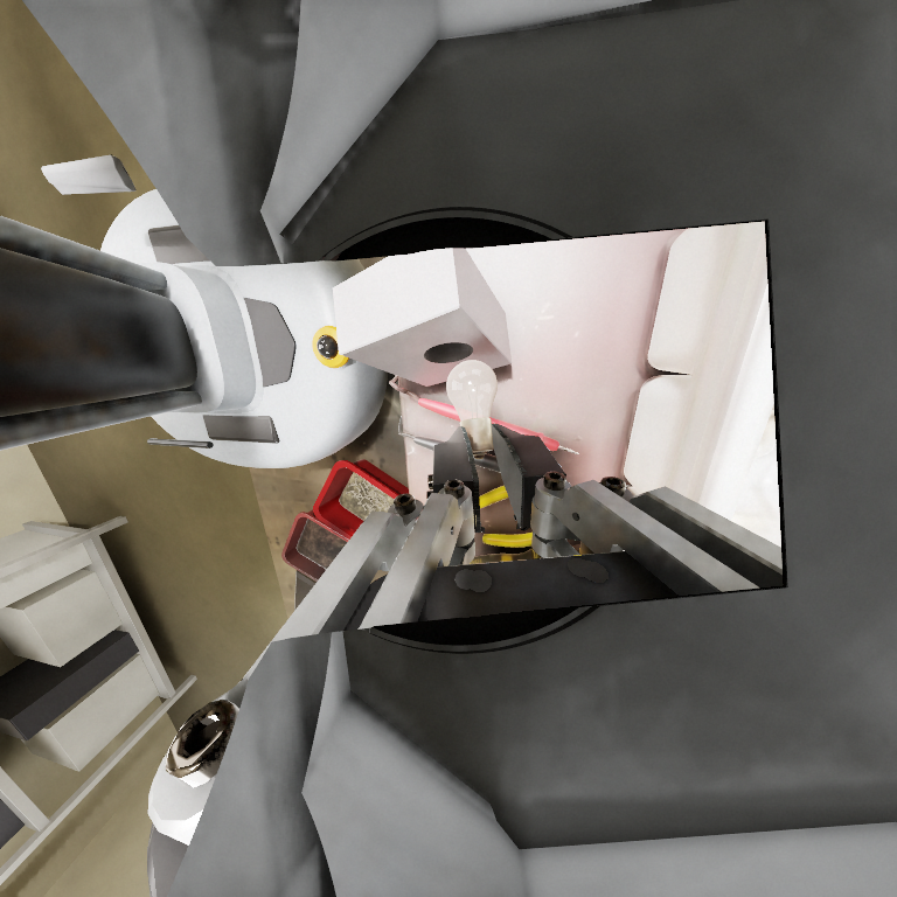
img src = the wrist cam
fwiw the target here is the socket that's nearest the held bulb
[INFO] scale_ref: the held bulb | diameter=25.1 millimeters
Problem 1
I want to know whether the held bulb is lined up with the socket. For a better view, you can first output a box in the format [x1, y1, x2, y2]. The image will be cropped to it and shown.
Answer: [390, 240, 620, 470]
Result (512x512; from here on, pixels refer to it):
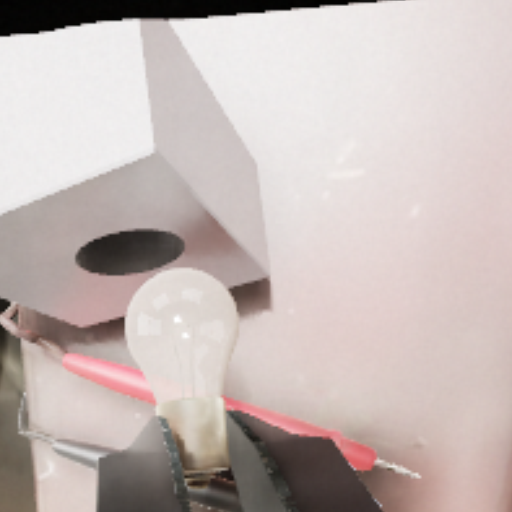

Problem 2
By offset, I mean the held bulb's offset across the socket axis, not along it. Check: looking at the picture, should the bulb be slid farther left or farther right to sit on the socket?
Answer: Farther left

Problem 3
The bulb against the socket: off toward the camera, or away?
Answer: toward the camera

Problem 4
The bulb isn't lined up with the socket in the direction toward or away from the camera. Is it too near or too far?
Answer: Too near

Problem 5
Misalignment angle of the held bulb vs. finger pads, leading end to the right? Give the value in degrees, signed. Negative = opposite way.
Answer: -1

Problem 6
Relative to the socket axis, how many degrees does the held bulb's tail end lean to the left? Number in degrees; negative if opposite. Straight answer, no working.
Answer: 1

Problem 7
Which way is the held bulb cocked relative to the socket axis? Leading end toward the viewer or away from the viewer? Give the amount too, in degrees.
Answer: 0 degrees
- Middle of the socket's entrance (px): [130, 254]
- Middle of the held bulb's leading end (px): [175, 272]
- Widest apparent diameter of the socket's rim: 111 px
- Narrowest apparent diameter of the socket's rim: 44 px
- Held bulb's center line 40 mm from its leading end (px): [194, 450]
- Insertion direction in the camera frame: [-0.12, -0.99, 0.05]
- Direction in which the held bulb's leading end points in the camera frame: [-0.10, -0.99, 0.04]
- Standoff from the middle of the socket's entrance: 8 mm
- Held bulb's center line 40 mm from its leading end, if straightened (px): [197, 449]
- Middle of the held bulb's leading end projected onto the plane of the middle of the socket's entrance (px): [171, 239]
